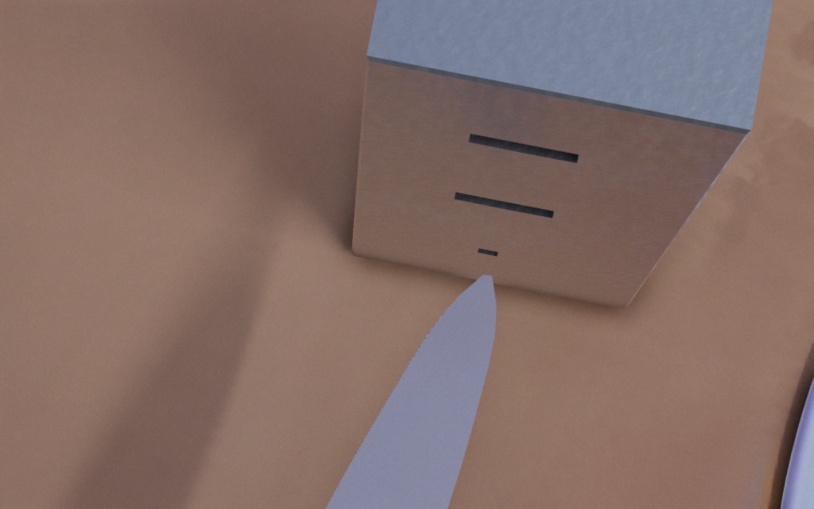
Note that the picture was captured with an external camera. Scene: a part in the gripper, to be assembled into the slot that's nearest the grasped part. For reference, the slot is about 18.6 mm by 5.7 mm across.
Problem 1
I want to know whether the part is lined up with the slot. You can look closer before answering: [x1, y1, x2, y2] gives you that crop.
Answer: [290, 50, 740, 500]
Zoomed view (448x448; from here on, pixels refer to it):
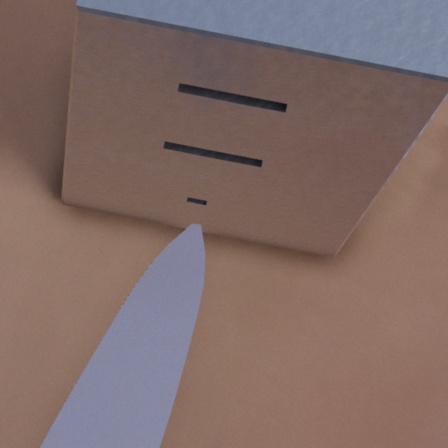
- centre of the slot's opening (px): x=213, y=154
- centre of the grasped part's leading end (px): x=197, y=223
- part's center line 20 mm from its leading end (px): x=155, y=324
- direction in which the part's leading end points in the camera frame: [0.39, -0.89, 0.25]
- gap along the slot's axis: 15.6 mm
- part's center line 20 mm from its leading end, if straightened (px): x=177, y=331
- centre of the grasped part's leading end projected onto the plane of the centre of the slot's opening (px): x=213, y=141
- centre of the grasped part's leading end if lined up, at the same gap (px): x=198, y=235
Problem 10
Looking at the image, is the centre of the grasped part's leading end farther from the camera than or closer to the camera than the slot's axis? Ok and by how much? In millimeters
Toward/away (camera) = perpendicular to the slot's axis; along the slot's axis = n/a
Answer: 10.0 mm closer
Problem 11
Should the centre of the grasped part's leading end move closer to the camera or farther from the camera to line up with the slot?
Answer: farther
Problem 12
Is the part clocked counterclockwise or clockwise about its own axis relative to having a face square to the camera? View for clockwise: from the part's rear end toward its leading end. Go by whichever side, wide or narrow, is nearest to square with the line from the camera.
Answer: clockwise
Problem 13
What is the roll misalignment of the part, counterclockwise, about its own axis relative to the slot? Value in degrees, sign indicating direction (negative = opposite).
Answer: -8.8
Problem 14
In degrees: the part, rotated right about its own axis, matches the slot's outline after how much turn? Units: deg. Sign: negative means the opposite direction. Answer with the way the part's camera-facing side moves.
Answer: -8.8
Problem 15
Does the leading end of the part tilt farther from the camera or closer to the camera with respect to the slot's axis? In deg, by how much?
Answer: 3.2° farther
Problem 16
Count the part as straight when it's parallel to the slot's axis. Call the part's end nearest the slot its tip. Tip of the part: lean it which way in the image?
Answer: Left
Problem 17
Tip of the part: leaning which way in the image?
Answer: Right
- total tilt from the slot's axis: 12.4°
